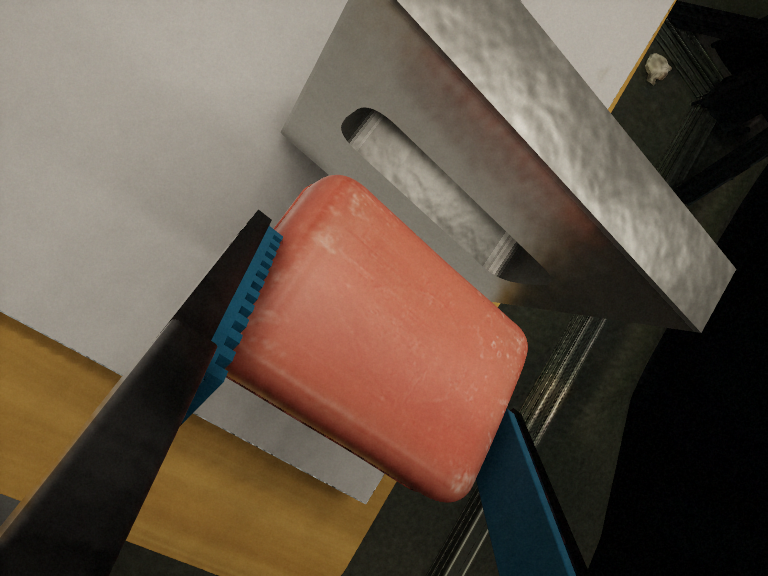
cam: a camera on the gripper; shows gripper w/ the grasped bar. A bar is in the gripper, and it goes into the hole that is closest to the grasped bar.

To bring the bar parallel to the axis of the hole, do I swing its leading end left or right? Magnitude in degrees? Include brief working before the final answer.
Leading end at [426, 262]
50 mm back along its center line: [338, 420]
If it were straight, that would be at [322, 409]
The difference has a component of 17.4 px right
At about 3.88 px/mm, that's 17.4 / 3.88 = 4.5 mm
Its back end leans asin(4.5 / 50) = 5° that way, so its leading end points left
Answer: Right, 5°
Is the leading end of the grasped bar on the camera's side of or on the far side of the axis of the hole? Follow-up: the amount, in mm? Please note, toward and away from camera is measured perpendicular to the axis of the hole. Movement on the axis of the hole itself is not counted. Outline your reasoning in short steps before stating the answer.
Leading end at [426, 262], hole at [446, 207]
Gap along the axis ≈ 21.5 mm
Pushed straight in, it lands at [466, 204]
Its miss has a component of 13.7 px towards the camera
Scale that way ≈ 1.33 px/mm
Offset = 13.7 / 1.33 = 10.3 mm
Answer: Camera's side, 10.3 mm
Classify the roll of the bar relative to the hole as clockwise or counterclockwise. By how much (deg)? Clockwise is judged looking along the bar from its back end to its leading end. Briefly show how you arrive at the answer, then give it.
Across its leading end, its midline runs from [329, 177] to [504, 331]
Matched to the hole, that would run from [327, 179] to [507, 331]
So it's rolled about 2° clockwise
Answer: Clockwise, 2°
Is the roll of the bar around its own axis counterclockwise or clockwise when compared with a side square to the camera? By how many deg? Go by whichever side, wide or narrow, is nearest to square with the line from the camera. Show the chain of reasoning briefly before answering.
Across its leading end, its midline runs from [329, 177] to [504, 331]
Square to the camera, that would run from [317, 203] to [537, 323]
So it's rolled about 26° clockwise
Answer: Clockwise, 26°
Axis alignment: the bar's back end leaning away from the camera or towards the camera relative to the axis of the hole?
Towards
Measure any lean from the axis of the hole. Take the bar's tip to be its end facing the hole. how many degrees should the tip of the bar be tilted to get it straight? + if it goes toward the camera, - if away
+12°
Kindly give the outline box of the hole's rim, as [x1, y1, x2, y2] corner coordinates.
[342, 107, 551, 285]
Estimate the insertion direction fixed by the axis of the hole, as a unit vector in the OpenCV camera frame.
[0.57, -0.80, 0.17]
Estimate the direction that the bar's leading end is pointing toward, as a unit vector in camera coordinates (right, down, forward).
[0.47, -0.80, 0.37]
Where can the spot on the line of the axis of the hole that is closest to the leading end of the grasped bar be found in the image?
[408, 261]
